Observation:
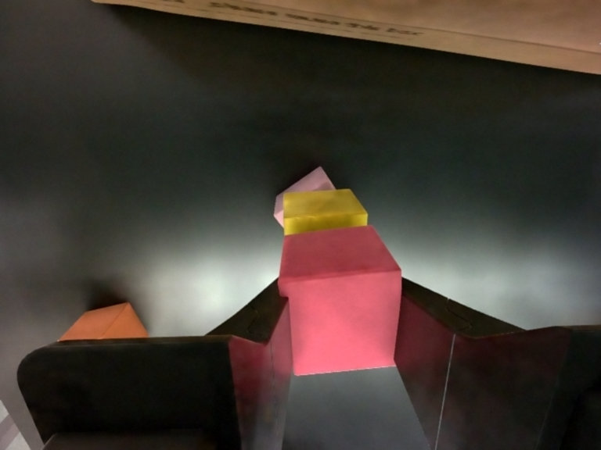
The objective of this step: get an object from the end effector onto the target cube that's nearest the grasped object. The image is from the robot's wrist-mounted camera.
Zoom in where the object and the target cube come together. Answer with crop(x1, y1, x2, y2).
crop(220, 190, 430, 400)
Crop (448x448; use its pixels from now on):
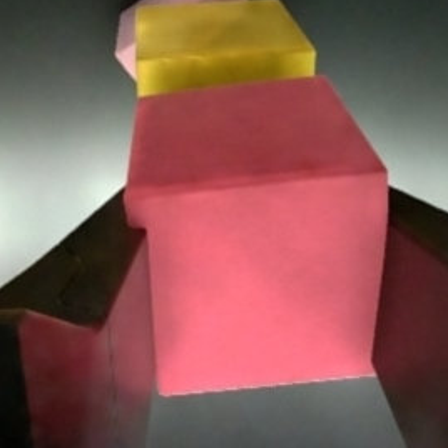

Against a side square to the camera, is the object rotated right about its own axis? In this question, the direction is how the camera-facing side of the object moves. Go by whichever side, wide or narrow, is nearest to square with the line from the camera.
Yes

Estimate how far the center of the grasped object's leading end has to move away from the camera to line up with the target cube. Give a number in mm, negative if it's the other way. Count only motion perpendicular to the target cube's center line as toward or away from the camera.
-4

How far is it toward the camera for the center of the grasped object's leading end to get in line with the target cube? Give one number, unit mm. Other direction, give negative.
4

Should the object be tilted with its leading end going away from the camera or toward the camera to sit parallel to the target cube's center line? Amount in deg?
Toward, 2.8°

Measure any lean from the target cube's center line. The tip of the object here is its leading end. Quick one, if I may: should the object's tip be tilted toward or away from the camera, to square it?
Toward

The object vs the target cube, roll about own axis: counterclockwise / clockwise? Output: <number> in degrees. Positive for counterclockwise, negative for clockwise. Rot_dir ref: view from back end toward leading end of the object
3.9

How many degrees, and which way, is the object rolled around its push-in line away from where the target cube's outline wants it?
3.9° counterclockwise.

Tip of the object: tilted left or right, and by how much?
Right by 1.8°

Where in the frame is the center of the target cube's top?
(227, 133)

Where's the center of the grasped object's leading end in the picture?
(237, 168)

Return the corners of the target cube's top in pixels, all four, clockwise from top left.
(134, 59), (317, 47), (309, 198), (146, 209)

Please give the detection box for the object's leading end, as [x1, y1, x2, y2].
[135, 72, 330, 252]

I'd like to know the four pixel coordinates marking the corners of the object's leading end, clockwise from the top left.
(135, 93), (326, 72), (330, 235), (159, 252)

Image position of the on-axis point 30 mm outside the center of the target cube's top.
(252, 226)

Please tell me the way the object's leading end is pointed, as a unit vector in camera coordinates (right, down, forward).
[0.00, -0.36, 0.93]

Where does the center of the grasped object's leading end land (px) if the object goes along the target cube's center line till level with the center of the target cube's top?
(233, 151)

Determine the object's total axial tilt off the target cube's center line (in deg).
3.3°
